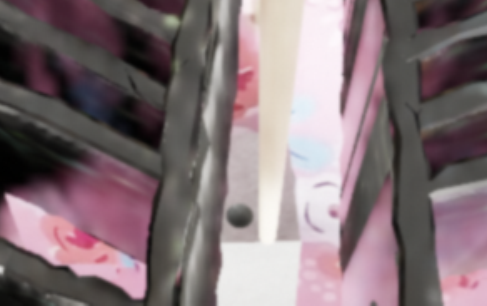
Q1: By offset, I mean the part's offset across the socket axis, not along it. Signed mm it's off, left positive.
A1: -7.4 mm
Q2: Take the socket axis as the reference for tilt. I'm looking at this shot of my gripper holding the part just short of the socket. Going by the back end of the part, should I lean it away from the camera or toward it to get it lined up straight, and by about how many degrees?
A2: Away from the camera, 13°
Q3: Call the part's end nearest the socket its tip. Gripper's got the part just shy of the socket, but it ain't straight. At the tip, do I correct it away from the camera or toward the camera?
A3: Toward
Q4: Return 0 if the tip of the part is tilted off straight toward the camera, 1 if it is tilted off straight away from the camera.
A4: 1
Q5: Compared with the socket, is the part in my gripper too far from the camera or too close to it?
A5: It's too close to the camera.
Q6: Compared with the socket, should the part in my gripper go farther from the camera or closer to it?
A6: It should go farther from the camera.
